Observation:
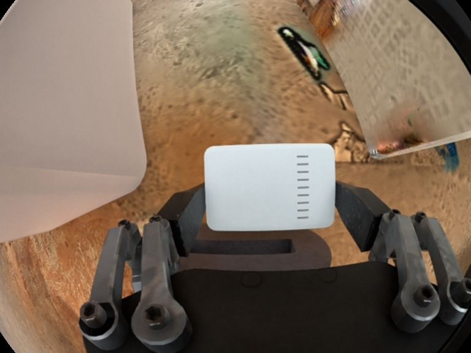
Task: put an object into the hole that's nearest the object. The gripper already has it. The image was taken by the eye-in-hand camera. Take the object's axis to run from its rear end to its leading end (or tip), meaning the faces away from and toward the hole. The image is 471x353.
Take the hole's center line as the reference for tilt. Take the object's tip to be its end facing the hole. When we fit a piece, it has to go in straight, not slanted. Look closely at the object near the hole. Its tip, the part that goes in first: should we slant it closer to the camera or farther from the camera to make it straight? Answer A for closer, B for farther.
B
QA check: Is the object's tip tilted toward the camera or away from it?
The tip is tilted 4° toward the camera.
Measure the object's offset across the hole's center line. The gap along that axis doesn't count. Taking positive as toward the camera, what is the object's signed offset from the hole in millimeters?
+8 mm
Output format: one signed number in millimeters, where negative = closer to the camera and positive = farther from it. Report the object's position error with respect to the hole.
-8
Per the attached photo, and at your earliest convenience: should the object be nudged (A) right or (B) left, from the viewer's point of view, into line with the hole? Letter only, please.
B
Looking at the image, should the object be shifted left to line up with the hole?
Yes
